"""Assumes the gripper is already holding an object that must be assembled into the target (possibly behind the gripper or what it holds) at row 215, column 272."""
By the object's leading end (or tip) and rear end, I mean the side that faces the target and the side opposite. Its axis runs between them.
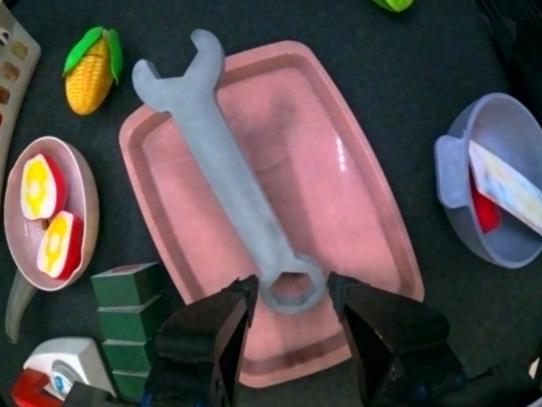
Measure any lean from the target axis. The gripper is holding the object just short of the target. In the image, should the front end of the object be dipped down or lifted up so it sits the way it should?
down

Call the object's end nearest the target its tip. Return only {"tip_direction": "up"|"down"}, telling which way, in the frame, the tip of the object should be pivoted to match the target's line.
{"tip_direction": "down"}

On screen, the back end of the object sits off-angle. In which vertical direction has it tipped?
Down

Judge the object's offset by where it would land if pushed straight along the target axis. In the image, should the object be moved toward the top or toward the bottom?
Bottom

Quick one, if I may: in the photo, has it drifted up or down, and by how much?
Up, 13.5 mm

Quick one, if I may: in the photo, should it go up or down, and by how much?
Down, 13.5 mm

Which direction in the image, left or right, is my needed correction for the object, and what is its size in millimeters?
Right, 17.5 mm
